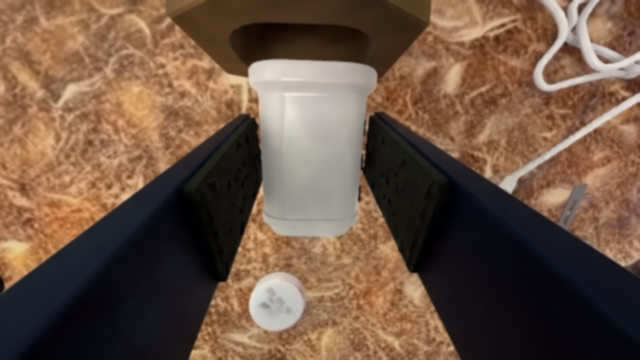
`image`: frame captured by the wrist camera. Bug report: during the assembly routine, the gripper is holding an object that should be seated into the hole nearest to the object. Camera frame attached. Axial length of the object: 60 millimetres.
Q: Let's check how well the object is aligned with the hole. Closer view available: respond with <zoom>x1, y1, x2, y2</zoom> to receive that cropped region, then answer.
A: <zoom>90, 0, 450, 360</zoom>
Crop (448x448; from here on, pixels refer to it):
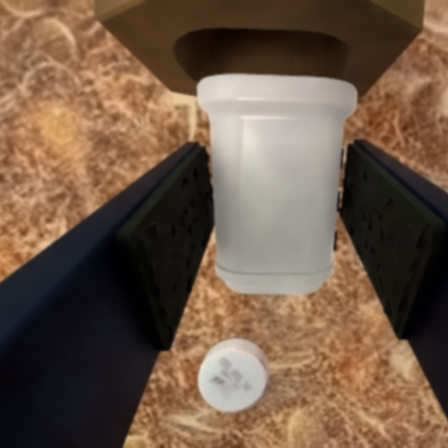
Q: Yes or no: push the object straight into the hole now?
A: No. Swing the object's rear end 8° towards the camera, pivoting on its leading end. Shift the object 3 mm left and 2 mm towards the camera. Then push it straight in.
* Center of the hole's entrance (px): (266, 69)
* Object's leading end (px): (278, 90)
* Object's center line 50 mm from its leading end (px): (275, 253)
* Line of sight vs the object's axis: 79°
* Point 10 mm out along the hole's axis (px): (265, 106)
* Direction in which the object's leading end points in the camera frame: [0.03, -0.97, -0.26]
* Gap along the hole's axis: 5 mm
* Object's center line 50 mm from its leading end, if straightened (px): (276, 260)
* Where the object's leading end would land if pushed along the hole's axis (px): (278, 72)
